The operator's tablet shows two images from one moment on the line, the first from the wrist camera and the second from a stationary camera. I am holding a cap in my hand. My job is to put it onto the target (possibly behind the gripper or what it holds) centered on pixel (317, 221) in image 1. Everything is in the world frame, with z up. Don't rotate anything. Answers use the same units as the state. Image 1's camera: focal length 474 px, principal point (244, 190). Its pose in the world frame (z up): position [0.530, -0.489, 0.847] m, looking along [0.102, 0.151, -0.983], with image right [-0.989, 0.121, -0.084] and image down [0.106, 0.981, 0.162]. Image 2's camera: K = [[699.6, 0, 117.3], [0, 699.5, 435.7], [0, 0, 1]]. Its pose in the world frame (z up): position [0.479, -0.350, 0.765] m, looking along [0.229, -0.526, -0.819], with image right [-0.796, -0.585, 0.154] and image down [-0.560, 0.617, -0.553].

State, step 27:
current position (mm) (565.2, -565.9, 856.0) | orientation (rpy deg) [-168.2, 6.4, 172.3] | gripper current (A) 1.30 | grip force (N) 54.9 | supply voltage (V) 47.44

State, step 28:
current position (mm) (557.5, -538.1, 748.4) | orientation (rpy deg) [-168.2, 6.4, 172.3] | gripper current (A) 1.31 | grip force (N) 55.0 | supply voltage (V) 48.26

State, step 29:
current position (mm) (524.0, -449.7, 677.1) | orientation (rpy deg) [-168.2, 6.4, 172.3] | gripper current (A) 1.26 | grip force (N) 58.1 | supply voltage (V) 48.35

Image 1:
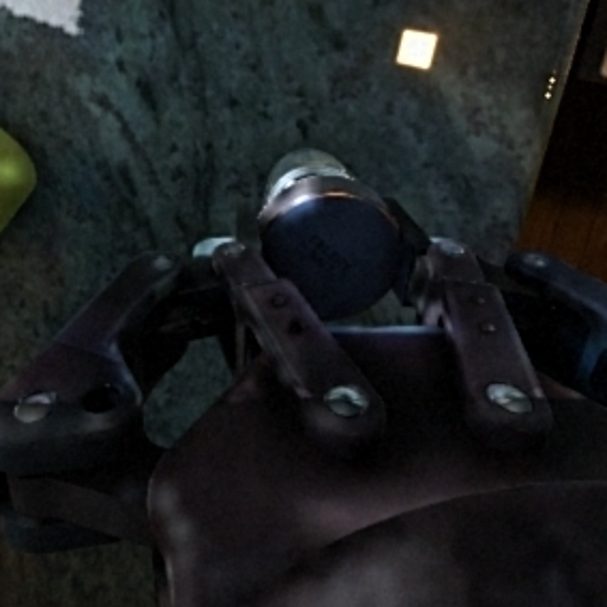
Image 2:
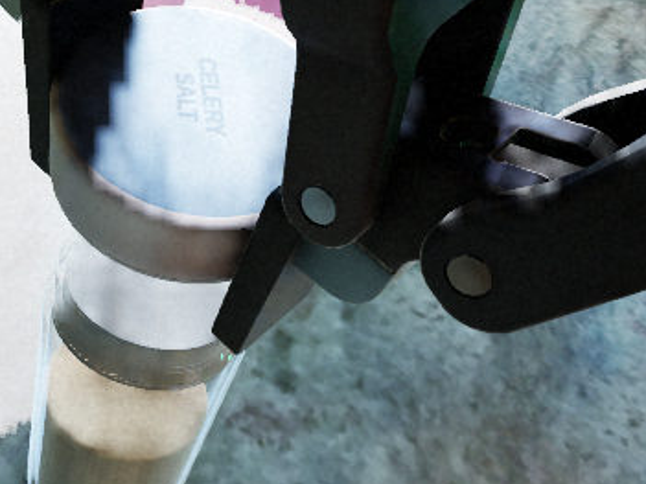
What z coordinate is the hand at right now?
677.1 mm
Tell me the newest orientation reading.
[-168.2, 6.4, 172.3]
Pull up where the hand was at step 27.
(565.2, -565.9, 856.0)
